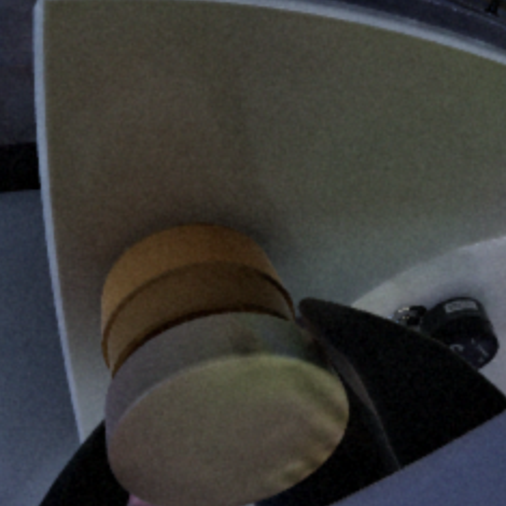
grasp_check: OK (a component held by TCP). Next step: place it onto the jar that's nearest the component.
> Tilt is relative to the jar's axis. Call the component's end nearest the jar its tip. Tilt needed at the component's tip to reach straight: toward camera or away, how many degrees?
Toward, 8°
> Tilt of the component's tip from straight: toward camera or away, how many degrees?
Away, 8°
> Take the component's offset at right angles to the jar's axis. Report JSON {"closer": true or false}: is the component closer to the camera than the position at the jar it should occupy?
{"closer": true}
